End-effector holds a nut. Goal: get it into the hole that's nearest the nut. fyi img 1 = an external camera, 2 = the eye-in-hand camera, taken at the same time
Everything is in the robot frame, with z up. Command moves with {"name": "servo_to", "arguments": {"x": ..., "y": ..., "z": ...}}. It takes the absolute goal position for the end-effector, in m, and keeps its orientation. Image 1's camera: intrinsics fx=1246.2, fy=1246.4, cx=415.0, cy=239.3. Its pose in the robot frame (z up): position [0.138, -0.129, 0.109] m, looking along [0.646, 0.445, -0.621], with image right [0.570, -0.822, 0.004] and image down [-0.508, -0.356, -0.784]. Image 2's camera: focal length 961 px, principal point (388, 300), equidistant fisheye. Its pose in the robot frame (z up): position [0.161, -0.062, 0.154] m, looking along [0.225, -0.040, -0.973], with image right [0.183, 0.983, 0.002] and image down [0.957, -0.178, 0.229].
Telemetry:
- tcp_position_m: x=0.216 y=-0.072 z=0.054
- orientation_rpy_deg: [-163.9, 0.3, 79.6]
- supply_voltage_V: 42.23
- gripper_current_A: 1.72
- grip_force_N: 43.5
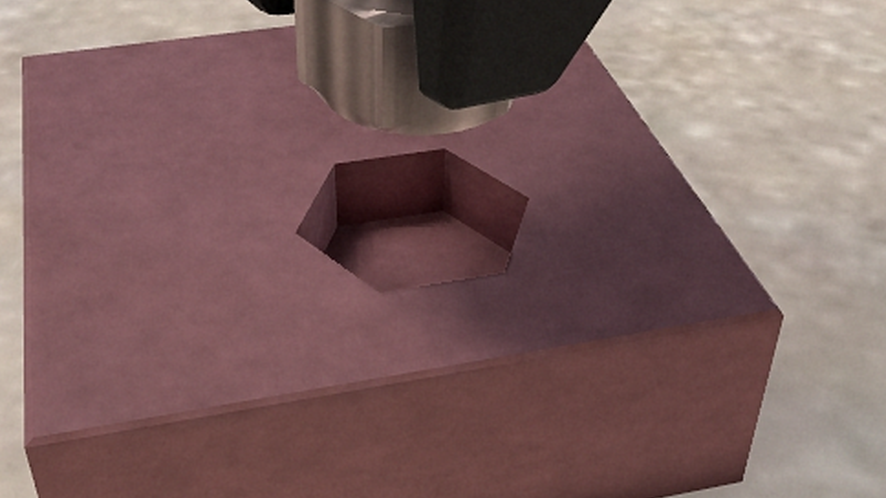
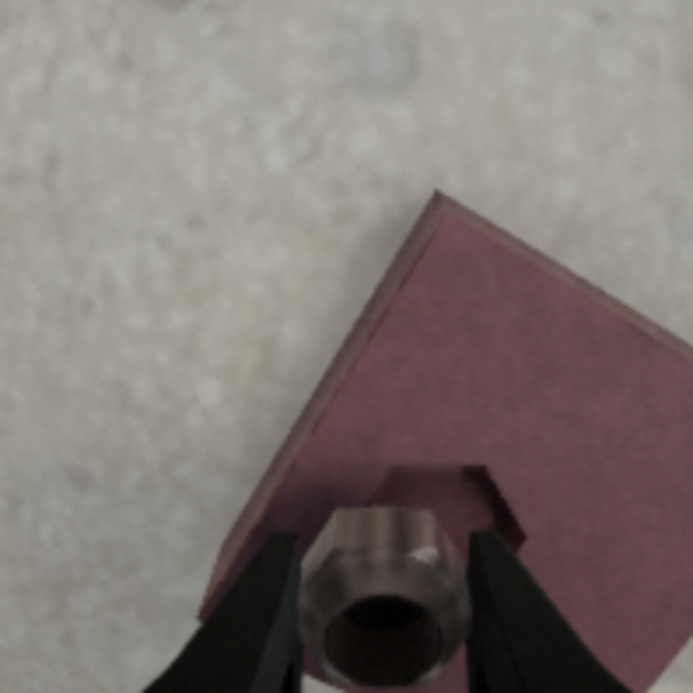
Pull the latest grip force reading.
43.5 N
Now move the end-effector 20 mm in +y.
{"name": "servo_to", "arguments": {"x": 0.216, "y": -0.052, "z": 0.054}}
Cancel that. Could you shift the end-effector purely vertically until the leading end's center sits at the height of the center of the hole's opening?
{"name": "servo_to", "arguments": {"x": 0.216, "y": -0.072, "z": 0.030}}
